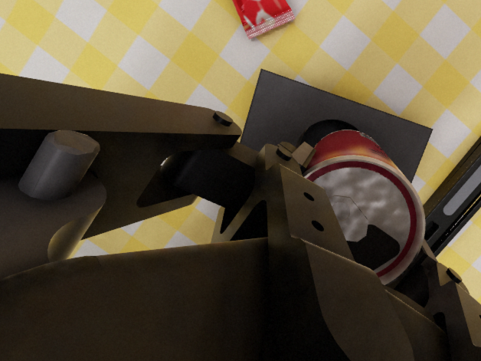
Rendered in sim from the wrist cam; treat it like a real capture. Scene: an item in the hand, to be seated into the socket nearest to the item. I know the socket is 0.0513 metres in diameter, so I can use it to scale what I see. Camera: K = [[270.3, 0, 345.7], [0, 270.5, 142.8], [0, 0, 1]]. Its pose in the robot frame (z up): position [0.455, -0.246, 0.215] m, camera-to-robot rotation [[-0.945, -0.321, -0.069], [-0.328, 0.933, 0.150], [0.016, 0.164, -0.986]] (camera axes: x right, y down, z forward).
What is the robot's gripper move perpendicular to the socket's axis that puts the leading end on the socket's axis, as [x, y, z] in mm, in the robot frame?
[11.2, -1.8, 0.0]
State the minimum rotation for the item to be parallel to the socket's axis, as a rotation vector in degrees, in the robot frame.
[-1, 0, 0]
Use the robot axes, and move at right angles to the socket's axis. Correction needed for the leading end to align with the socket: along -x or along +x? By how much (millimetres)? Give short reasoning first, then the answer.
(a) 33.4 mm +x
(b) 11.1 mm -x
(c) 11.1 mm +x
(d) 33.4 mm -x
Move right ≈ -10.0 mm, along [-0.94, -0.33, 0.00]
Move toward the bottom of the picture ≈ -5.3 mm, along [-0.33, 0.94, 0.00]
x: -10.0 × -0.94 + -5.3 × -0.33 = 11.1 mm
=> c
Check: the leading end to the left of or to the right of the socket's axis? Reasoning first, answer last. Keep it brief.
Leading end at [347, 167], socket at [332, 157]
Gap along the axis ≈ 7.8 mm
Pushed straight in, it lands at [346, 165]
Its miss has a component of 14.7 px right
Scale that way ≈ 1.47 px/mm
Offset = 14.7 / 1.47 = 10.0 mm
=> right
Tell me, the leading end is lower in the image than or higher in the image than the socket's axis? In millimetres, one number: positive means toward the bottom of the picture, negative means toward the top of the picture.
5.3
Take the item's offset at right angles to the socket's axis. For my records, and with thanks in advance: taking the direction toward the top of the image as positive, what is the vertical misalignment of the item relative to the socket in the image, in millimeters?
-5.3 mm
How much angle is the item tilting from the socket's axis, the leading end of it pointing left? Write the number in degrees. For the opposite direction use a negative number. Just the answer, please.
0
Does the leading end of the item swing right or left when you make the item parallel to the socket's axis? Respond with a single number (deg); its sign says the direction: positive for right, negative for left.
0
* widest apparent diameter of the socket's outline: 76 px
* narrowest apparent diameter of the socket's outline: 74 px
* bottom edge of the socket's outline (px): [332, 193]
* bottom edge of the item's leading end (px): [347, 204]
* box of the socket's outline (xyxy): [294, 119, 369, 193]
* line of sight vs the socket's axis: 13 degrees
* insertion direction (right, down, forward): [-0.02, -0.16, 0.99]
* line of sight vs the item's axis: 14 degrees
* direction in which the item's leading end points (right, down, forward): [-0.02, -0.15, 0.99]
